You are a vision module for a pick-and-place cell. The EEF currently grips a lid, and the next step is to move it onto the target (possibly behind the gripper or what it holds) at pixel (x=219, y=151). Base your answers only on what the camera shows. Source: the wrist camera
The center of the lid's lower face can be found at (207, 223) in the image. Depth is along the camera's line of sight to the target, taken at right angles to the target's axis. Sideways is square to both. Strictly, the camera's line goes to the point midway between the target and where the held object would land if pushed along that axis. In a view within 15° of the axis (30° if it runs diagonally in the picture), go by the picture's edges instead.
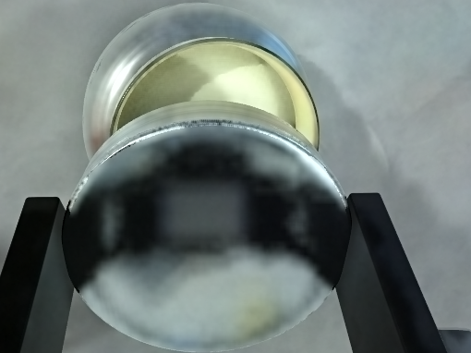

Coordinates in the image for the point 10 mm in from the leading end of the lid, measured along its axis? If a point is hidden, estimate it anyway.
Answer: (208, 249)
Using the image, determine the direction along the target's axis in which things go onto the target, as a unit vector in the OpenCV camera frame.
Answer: [-0.19, -0.32, 0.93]
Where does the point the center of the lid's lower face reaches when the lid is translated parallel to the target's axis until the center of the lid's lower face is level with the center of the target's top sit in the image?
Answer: (198, 201)
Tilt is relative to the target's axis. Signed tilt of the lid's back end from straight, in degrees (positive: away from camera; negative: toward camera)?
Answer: +2°
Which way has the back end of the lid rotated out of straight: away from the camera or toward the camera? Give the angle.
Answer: Away from the camera, 2°
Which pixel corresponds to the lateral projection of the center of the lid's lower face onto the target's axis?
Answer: (230, 167)
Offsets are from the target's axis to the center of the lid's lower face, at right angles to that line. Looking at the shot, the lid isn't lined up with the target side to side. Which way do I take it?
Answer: Right
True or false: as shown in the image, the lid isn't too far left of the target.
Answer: False
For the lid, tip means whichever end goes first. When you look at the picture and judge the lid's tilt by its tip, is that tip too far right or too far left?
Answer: The tip is too far right.
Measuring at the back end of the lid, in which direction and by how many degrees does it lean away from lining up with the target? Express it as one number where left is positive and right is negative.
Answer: +10°
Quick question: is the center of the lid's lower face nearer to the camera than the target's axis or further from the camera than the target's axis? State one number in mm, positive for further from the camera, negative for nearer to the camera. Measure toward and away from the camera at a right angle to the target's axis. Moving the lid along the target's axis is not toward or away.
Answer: 10.7
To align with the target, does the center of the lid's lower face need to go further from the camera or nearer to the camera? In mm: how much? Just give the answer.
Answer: nearer, 10.7 mm
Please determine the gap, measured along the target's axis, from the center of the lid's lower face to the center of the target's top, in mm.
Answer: 12.6 mm
